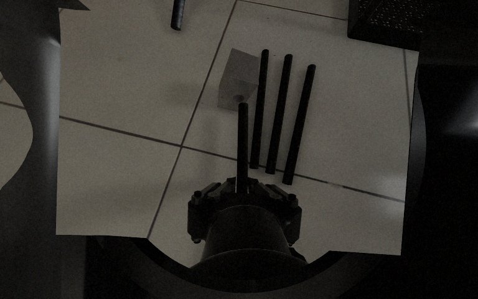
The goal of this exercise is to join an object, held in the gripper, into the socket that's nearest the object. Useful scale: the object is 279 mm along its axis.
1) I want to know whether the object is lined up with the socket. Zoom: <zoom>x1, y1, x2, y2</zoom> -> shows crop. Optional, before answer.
<zoom>190, 60, 290, 160</zoom>
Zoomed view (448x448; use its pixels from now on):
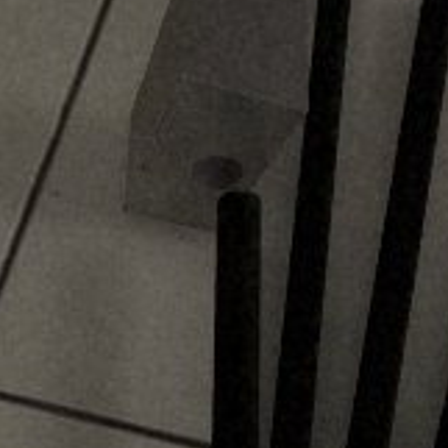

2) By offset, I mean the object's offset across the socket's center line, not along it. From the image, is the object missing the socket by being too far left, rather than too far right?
No

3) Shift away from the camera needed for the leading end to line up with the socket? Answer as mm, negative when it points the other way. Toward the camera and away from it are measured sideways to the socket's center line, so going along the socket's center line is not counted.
+0.3

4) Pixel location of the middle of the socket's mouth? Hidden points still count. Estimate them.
(217, 172)

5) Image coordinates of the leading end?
(239, 203)

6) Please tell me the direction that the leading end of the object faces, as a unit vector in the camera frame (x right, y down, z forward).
[0.02, -0.96, 0.27]

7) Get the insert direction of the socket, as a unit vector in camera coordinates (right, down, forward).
[0.03, -0.96, 0.28]

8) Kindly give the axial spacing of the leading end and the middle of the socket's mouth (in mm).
14.1 mm

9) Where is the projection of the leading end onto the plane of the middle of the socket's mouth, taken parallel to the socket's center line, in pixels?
(240, 173)
